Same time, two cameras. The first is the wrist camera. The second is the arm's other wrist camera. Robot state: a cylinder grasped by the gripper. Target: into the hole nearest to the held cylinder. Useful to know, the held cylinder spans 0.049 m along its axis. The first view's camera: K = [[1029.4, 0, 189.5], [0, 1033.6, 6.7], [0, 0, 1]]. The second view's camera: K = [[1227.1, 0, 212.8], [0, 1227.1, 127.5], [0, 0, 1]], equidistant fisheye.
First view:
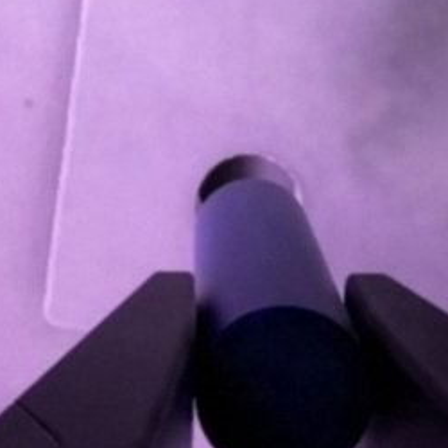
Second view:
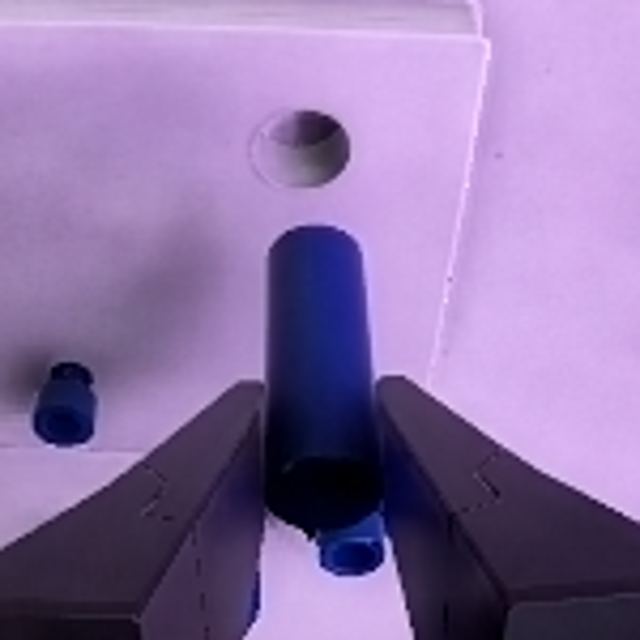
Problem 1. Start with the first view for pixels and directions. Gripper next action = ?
Shift the cylinder 0.5 mm right and 3.0 mm toward the bottom of the picture. Then guide it straight in.
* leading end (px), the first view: (251, 235)
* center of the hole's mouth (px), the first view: (248, 206)
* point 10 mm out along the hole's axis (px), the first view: (251, 223)
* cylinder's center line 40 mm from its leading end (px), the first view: (274, 351)
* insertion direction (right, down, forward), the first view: [0.02, -0.06, 1.00]
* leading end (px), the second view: (314, 260)
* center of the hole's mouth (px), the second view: (302, 151)
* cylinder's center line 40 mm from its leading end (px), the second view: (322, 446)
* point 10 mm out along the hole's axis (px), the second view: (305, 184)
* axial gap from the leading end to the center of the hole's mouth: 27.1 mm
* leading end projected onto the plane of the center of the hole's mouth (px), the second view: (306, 164)
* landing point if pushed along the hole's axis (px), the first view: (245, 187)
